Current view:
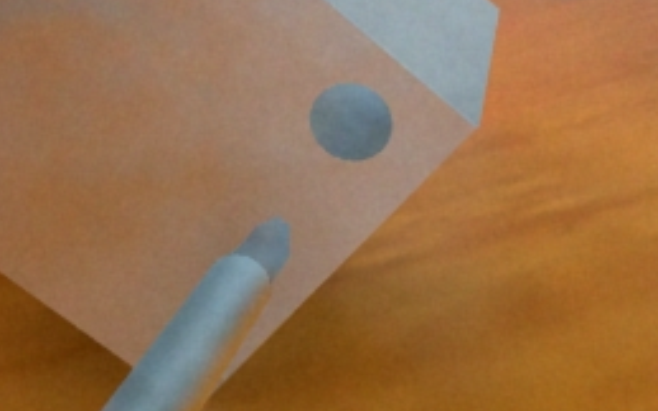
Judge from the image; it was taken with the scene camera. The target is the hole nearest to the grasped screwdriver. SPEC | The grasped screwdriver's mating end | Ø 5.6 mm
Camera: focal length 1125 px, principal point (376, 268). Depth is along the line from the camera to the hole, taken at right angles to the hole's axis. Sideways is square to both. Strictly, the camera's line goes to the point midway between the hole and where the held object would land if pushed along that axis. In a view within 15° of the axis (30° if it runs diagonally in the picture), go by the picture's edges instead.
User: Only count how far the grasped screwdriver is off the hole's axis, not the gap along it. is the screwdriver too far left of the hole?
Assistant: yes
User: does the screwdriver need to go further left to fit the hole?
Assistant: no
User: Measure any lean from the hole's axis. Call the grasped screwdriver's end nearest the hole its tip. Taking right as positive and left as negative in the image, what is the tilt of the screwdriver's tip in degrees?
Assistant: 5°
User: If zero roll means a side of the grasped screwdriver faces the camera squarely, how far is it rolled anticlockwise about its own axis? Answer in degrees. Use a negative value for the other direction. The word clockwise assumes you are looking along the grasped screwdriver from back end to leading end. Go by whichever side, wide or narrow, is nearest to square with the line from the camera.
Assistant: -7
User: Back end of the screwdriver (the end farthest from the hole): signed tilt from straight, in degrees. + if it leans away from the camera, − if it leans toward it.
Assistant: -4°
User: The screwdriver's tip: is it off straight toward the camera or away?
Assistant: Away, by 4°.
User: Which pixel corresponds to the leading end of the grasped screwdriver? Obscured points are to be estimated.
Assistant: (281, 224)
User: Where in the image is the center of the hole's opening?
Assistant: (350, 122)
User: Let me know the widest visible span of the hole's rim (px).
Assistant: 85 px
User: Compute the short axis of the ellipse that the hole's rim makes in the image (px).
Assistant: 76 px
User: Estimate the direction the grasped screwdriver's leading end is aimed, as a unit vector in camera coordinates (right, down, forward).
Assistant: [0.20, -0.43, 0.88]
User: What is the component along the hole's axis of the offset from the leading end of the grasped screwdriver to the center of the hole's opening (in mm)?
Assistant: 26 mm
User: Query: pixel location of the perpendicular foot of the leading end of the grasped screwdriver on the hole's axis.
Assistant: (305, 231)
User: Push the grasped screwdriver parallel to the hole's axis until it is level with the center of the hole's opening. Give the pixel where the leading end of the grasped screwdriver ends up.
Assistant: (330, 116)
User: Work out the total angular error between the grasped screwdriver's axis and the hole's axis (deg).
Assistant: 6°
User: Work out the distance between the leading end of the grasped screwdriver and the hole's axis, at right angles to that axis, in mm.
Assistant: 2 mm
